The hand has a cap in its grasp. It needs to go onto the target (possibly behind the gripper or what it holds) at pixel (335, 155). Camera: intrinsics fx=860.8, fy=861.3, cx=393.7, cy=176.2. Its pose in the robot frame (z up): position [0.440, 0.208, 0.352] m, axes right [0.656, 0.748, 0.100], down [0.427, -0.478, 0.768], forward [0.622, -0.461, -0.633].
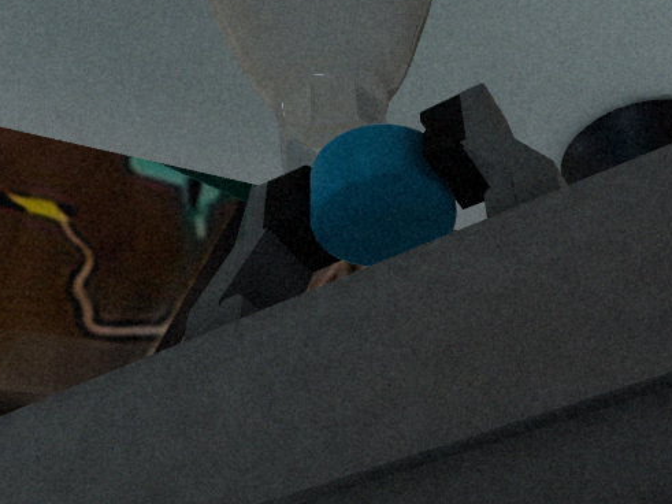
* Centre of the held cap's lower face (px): [380, 172]
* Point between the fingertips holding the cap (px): [379, 152]
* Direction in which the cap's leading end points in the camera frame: [-0.07, -0.72, 0.69]
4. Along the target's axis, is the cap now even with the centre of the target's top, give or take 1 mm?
No
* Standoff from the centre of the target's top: 5.0 mm
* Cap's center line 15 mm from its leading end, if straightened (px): [386, 227]
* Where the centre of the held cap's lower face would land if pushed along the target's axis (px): [378, 155]
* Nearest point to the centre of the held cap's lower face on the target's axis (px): [336, 172]
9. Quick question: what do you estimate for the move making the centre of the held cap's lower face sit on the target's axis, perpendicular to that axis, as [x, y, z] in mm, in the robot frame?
[-7.3, -6.4, 0.0]
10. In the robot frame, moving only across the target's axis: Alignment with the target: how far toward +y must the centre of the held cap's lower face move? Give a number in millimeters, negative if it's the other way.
-6.4
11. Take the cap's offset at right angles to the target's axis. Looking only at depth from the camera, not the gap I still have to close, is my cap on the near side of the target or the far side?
It's on the far side.
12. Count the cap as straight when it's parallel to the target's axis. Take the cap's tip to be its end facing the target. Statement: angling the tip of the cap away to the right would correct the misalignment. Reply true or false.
false
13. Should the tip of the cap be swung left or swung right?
It should be swung left.
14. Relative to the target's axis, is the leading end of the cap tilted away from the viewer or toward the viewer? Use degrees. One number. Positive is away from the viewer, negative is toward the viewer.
4
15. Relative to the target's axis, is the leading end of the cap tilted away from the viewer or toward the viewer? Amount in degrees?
Away, 4°
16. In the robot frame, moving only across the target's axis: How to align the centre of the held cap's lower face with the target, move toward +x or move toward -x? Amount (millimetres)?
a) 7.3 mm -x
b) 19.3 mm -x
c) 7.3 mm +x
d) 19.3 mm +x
a
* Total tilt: 5°
